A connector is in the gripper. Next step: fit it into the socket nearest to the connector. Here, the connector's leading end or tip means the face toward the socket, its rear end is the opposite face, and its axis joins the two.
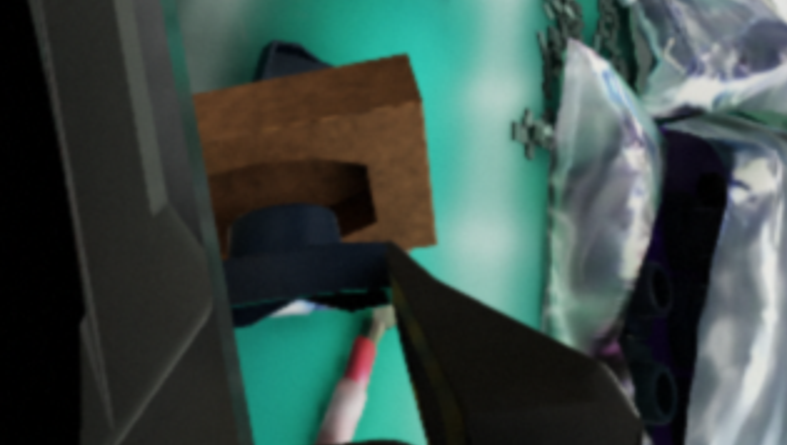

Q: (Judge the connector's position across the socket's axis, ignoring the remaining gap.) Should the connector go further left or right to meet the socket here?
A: left
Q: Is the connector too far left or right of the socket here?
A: right
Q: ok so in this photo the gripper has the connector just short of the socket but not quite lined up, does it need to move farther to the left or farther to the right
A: farther to the left
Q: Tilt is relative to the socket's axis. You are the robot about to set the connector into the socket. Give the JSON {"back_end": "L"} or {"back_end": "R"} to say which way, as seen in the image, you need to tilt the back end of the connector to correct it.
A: {"back_end": "L"}
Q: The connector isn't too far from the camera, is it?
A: No, it isn't.
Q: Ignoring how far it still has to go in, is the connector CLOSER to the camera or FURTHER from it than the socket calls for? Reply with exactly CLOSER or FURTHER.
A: CLOSER
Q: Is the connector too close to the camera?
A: Yes.
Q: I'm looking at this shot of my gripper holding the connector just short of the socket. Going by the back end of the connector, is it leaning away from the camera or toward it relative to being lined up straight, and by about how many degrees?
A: Away from the camera, 23°
